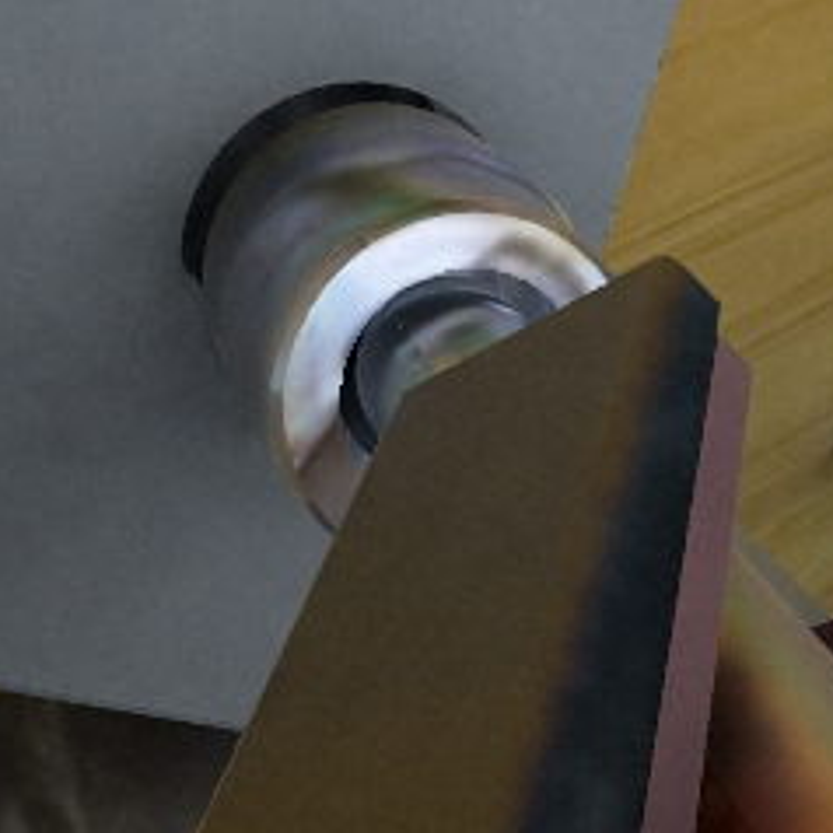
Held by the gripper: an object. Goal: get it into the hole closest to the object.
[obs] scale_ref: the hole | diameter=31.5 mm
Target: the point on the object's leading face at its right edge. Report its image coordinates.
(528, 254)

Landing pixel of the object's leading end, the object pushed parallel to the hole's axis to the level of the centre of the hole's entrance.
(367, 263)

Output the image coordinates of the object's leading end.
(369, 265)

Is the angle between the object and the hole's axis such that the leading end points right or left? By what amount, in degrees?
left, 1°

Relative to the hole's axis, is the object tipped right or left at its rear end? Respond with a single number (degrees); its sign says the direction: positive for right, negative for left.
1

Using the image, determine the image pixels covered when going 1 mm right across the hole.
10.8

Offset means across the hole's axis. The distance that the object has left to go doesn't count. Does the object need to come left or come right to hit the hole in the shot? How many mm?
Left, 1.3 mm

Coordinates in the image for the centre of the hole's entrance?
(353, 251)

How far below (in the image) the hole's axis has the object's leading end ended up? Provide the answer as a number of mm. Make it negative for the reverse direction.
1.3

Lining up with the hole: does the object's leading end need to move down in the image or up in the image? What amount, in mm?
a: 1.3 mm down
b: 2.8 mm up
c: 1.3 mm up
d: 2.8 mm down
c

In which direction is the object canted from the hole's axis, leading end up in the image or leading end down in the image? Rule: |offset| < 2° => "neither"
neither
